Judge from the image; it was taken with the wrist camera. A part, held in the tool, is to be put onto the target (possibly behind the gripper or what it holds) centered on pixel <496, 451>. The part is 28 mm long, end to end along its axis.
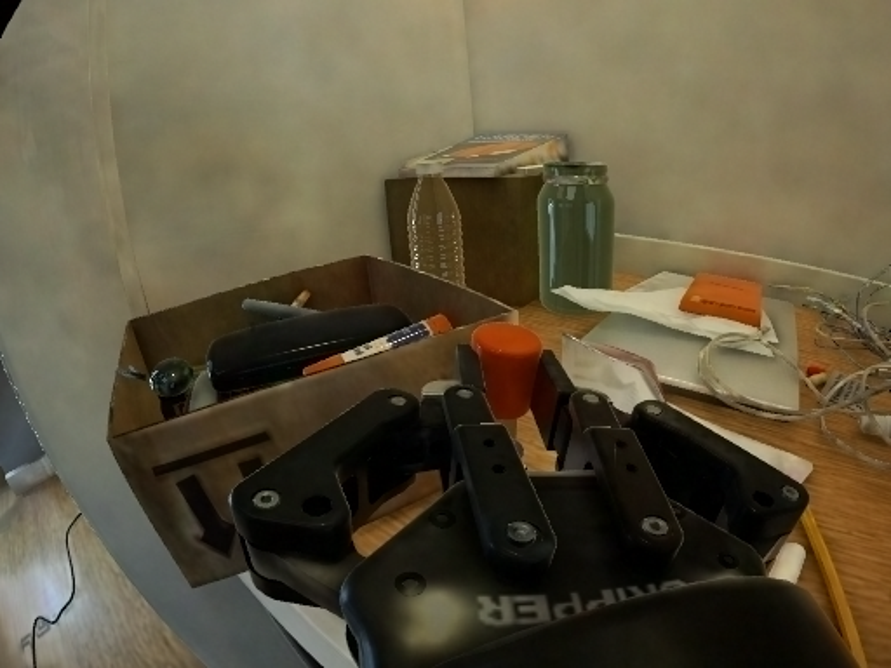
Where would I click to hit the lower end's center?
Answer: (497, 400)
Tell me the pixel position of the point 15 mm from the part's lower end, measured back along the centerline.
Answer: (503, 367)
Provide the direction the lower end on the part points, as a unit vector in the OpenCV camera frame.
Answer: [-0.09, 0.89, 0.45]
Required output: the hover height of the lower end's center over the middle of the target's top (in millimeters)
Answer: 16
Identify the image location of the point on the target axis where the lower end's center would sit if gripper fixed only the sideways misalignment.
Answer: (495, 417)
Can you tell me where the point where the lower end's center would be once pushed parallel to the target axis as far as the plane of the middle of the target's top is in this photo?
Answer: (497, 432)
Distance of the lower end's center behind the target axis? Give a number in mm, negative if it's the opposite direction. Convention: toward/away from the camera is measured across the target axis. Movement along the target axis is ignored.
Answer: +12
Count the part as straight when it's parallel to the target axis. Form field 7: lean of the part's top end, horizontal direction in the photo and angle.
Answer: Right, 10°
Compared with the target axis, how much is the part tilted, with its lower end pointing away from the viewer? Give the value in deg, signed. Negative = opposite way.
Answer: +2
